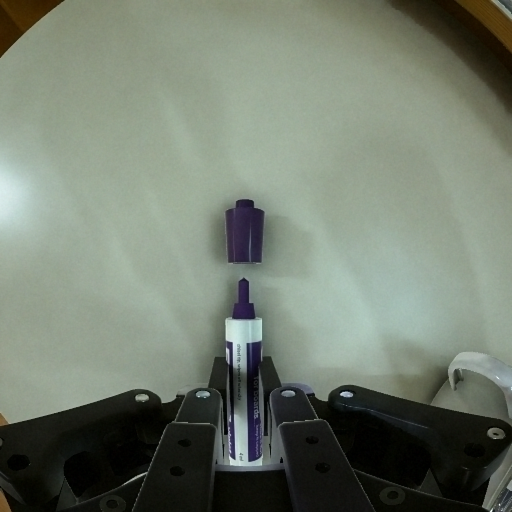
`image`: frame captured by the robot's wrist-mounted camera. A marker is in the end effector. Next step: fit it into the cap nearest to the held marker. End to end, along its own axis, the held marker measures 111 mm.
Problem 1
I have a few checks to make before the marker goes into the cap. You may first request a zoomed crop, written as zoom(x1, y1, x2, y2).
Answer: zoom(190, 250, 300, 360)
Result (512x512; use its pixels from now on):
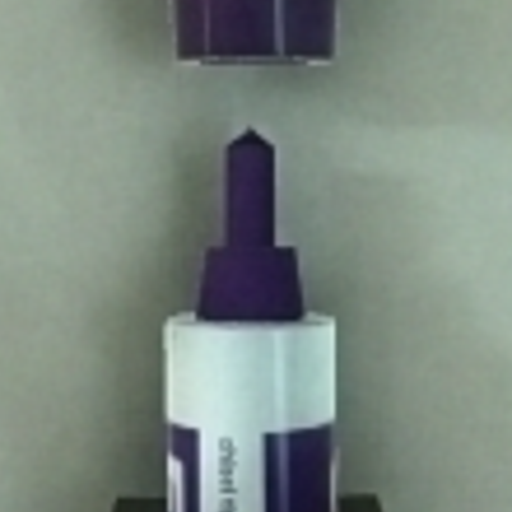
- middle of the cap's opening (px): (254, 62)
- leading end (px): (250, 127)
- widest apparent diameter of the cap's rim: 114 px
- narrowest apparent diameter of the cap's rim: 5 px
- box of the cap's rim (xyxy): [197, 59, 311, 64]
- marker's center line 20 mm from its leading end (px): (250, 327)
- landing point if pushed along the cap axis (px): (249, 62)
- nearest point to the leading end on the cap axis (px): (254, 127)
